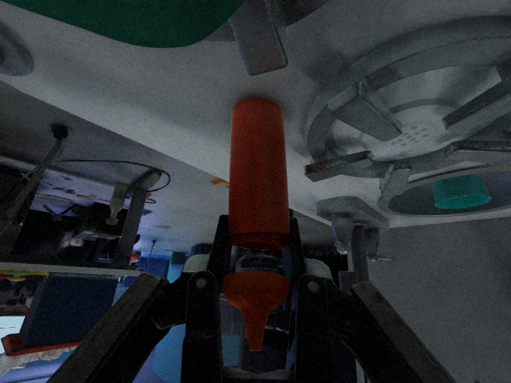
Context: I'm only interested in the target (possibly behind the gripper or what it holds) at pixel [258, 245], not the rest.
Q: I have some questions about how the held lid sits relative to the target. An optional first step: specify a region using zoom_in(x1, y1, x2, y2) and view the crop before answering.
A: zoom_in(190, 210, 360, 380)
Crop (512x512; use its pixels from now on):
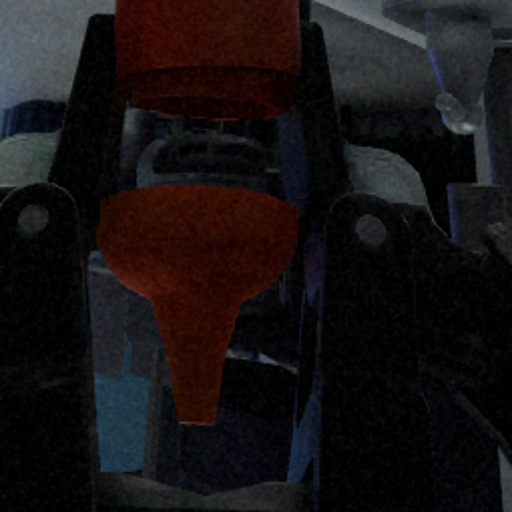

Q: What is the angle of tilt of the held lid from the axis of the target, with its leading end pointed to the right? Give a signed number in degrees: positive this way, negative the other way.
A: -1

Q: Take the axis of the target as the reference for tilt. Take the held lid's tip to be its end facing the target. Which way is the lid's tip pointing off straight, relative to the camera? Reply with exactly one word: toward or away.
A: away

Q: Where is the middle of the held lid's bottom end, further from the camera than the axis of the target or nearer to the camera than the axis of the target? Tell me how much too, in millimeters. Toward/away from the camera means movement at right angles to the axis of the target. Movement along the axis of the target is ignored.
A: Unclear from this view: somewhere between 3 mm nearer and 8 mm further. I'd look again from closer, or from another side.
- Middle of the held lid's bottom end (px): (197, 215)
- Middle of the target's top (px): (206, 108)
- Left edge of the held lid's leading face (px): (93, 209)
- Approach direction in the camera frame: [0.06, -0.93, 0.36]
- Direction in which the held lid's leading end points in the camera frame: [0.05, -0.80, 0.60]
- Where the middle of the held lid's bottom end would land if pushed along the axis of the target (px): (203, 107)
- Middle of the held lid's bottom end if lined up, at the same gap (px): (200, 215)
